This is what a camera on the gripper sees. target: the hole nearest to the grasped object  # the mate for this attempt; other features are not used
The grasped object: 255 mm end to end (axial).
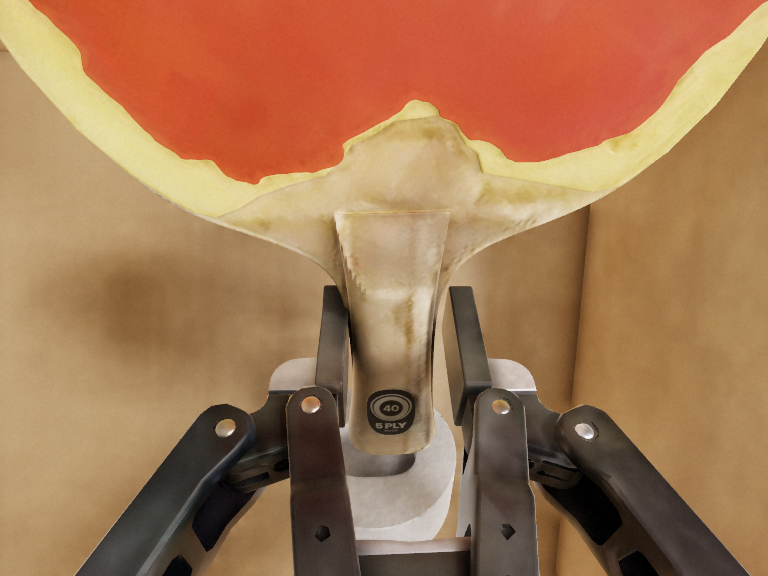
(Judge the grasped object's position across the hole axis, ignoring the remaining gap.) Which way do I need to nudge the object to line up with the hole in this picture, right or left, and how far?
Left, 6.8 mm
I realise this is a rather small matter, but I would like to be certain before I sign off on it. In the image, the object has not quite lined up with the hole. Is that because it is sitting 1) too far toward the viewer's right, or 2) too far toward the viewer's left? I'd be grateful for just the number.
1
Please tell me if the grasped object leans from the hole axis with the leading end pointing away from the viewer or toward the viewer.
Away
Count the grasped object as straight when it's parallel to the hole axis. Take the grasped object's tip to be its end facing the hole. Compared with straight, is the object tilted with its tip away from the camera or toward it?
It's tilted with its tip away from the camera.
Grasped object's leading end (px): [391, 427]
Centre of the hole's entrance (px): [374, 448]
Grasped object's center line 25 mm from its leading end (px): [393, 388]
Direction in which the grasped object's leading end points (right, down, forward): [-0.01, 0.73, 0.68]
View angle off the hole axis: 34°
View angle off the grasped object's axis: 31°
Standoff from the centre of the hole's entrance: 14.5 mm
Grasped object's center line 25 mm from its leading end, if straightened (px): [392, 384]
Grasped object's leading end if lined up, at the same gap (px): [373, 426]
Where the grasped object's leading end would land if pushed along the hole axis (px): [391, 449]
